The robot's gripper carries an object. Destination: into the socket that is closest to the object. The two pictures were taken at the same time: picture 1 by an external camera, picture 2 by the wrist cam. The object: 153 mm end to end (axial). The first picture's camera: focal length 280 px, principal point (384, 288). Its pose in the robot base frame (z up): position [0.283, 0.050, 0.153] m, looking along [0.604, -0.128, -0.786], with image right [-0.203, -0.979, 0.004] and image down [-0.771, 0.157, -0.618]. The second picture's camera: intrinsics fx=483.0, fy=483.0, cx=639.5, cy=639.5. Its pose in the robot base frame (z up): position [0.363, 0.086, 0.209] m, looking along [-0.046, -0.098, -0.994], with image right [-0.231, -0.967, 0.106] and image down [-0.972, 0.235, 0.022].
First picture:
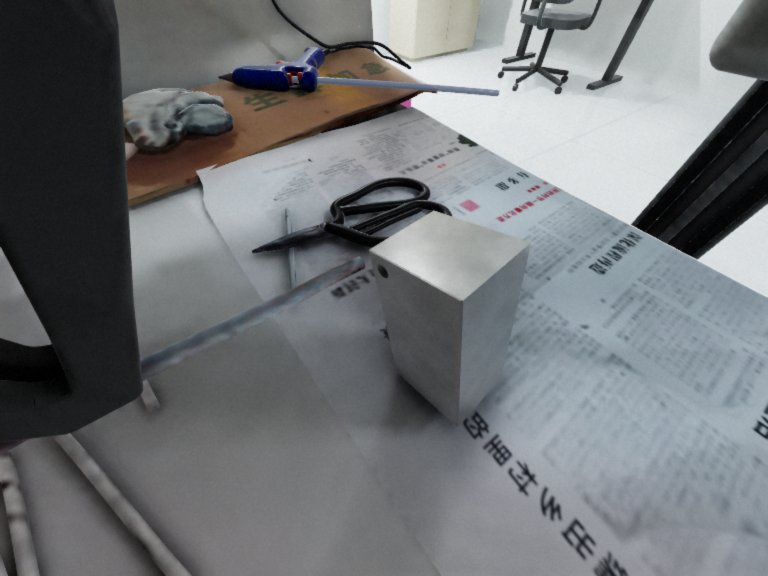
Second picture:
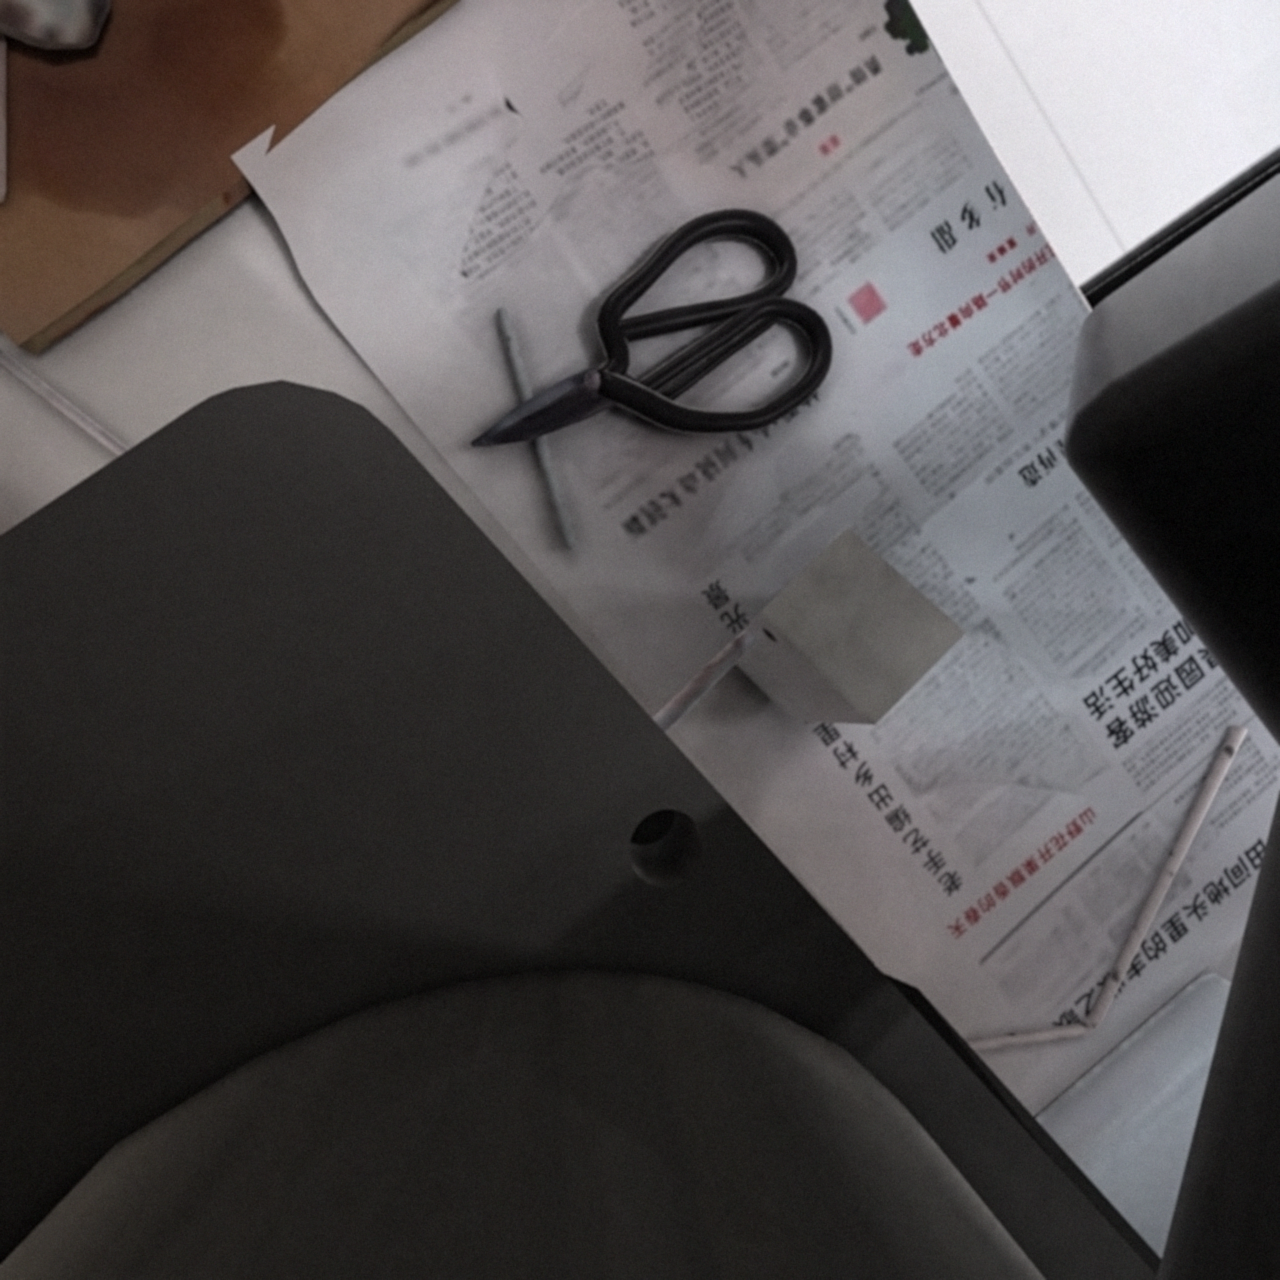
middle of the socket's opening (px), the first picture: (382, 271)
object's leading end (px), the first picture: (361, 262)
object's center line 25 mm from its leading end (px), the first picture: (297, 295)
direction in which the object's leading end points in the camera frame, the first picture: [0.76, -0.45, 0.48]
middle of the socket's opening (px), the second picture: (769, 635)
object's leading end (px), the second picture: (750, 637)
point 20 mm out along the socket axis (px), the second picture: (719, 684)
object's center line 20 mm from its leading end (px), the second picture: (698, 687)
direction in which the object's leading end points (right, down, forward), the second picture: [0.72, -0.67, 0.16]
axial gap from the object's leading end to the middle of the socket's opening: 6 mm
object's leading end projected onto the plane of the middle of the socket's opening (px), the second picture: (764, 622)
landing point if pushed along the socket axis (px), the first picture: (374, 255)
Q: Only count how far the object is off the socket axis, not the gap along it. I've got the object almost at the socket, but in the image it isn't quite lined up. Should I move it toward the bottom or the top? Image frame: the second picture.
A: bottom
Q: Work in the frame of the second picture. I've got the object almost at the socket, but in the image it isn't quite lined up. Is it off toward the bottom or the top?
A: top
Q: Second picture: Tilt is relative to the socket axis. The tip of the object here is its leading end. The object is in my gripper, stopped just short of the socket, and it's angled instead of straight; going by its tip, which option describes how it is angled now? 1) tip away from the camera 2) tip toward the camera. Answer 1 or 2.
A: 1
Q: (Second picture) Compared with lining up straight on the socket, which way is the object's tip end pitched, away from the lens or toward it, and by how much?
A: Away from the lens, 5.7°
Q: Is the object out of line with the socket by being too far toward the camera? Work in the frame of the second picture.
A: Yes
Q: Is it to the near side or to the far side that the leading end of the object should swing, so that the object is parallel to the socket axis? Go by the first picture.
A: near side
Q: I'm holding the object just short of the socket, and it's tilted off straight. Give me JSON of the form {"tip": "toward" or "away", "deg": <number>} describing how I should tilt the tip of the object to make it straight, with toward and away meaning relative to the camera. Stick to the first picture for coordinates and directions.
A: {"tip": "toward", "deg": 4.0}
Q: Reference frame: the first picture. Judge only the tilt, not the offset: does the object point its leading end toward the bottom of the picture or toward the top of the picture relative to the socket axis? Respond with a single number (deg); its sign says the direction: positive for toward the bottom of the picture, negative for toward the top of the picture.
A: 4.2
